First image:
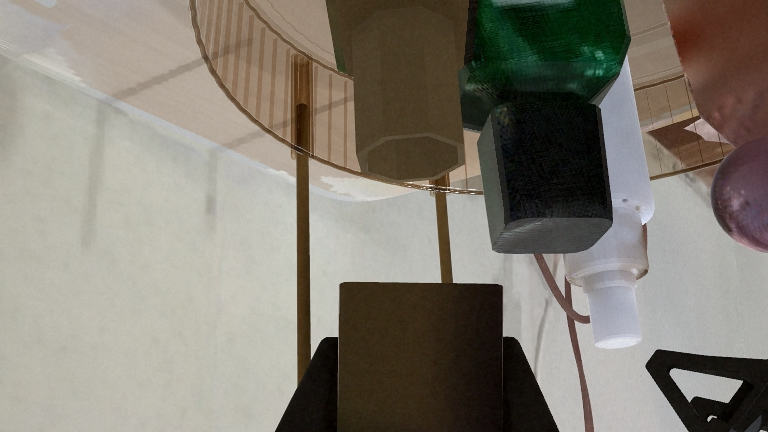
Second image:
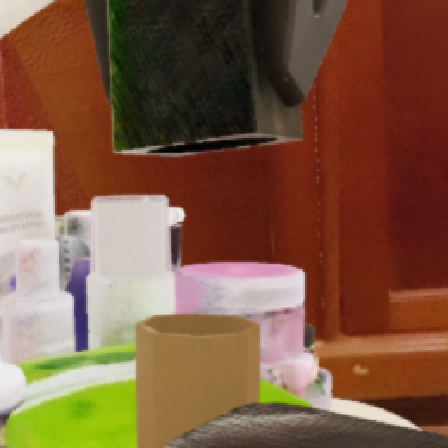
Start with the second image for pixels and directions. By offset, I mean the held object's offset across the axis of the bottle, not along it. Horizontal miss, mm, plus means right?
2.6 mm

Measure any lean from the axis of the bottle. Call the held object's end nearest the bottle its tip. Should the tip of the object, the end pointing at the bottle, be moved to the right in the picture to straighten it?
No

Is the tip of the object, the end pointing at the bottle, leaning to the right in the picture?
Yes

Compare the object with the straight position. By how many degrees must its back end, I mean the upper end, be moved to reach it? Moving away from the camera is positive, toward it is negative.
-2°

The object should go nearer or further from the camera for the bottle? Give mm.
Nearer, 6.9 mm.

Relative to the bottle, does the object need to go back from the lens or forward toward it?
Forward toward the lens, 6.9 mm.

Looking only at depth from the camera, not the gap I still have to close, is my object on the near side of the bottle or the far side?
It's on the far side.
